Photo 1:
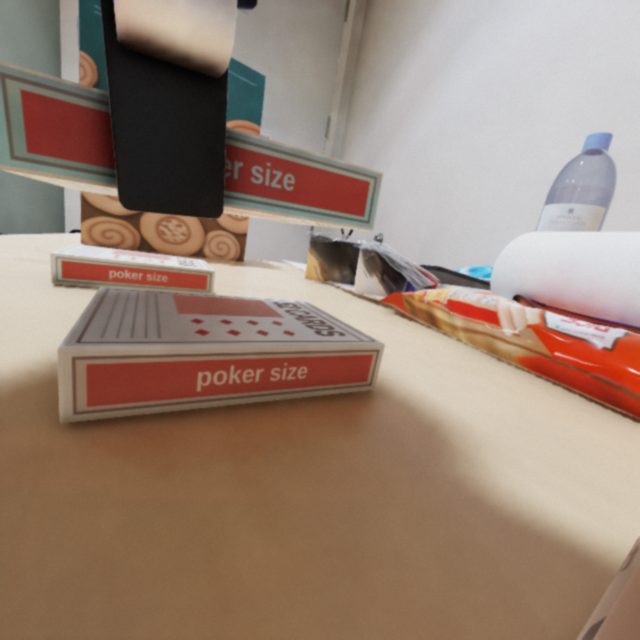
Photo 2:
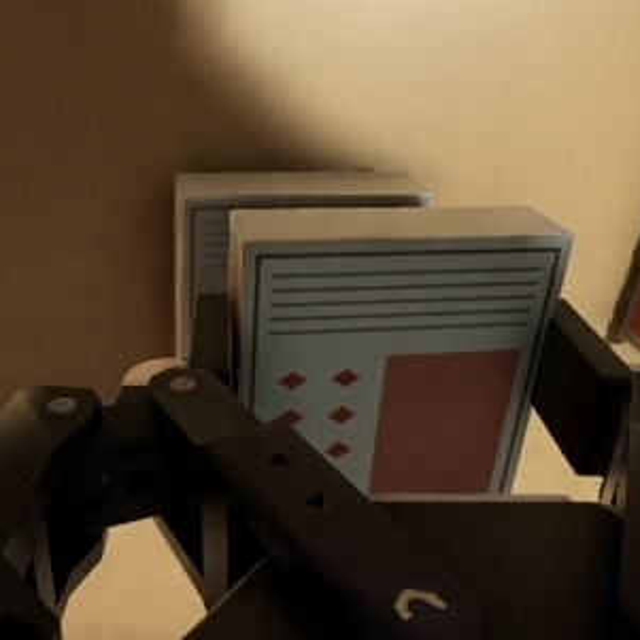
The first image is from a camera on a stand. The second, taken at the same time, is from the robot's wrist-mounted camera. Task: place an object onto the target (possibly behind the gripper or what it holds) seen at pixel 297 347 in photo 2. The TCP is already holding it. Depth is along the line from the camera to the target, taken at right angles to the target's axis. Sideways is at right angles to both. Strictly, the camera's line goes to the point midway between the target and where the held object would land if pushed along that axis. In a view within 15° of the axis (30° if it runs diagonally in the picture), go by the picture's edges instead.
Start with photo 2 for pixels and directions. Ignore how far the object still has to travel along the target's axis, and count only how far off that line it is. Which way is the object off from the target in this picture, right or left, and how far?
Right, 10.8 mm
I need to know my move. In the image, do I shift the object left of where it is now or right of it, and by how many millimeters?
Left of it, 10.8 mm
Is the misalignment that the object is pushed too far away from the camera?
No
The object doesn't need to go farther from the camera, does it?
Yes, it does.
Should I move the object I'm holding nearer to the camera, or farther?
I should move it farther.
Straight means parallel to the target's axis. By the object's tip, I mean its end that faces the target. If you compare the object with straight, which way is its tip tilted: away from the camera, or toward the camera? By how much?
Away from the camera, 2.6 degrees
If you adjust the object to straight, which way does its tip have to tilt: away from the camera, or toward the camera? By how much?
Toward the camera, 2.6 degrees
